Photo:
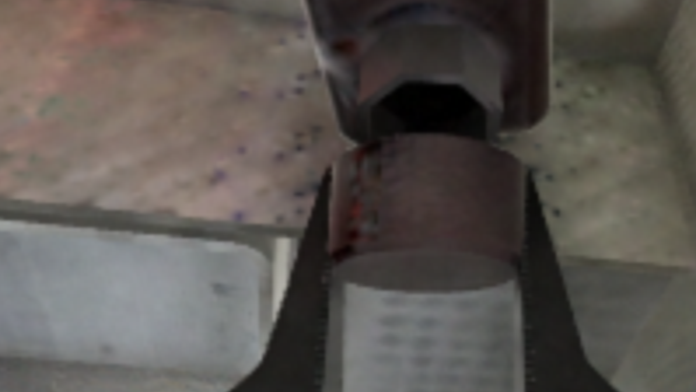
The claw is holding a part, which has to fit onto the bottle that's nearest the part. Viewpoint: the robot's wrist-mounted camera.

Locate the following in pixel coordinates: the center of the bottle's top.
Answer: (429, 130)

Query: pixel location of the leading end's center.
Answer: (429, 169)

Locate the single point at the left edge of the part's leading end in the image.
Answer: (332, 167)

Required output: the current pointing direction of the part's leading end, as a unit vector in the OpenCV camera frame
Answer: [0.01, -0.96, 0.29]

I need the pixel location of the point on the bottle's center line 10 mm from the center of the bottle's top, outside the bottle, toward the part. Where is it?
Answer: (428, 178)

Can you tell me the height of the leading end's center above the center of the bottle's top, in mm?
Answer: 8 mm

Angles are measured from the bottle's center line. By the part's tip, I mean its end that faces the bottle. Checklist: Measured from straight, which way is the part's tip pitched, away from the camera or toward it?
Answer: The tip is pitched 25° toward the camera.

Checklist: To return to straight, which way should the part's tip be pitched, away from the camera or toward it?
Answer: The tip should be pitched 25° away from the camera.
